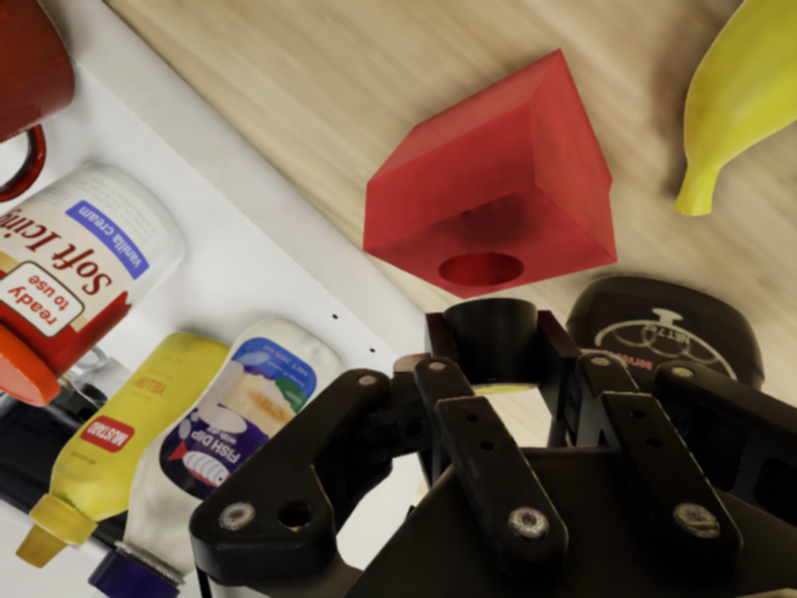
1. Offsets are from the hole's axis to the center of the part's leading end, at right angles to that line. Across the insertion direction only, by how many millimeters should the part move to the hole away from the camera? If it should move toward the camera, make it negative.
+24.2 mm
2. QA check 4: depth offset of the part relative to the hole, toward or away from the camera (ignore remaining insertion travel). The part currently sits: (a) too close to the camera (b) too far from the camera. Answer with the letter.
a
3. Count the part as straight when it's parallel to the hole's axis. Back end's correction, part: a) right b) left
b
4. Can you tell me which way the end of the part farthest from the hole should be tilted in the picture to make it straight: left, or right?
Left
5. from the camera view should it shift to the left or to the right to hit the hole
to the left
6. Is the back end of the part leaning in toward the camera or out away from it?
away
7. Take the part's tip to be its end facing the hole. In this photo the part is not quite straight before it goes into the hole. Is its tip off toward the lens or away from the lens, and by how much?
Toward the lens, 2.2°
